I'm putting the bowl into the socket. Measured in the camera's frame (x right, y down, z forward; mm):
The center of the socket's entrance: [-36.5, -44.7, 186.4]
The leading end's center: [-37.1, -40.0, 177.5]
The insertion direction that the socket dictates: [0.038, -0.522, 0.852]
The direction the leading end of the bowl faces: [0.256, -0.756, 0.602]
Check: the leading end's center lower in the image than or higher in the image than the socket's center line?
higher

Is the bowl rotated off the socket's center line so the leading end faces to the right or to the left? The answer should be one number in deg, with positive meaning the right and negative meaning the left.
13

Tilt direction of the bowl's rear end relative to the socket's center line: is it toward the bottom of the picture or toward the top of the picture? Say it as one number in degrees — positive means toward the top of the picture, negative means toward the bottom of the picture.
-19

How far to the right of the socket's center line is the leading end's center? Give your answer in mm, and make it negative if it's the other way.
-0.2
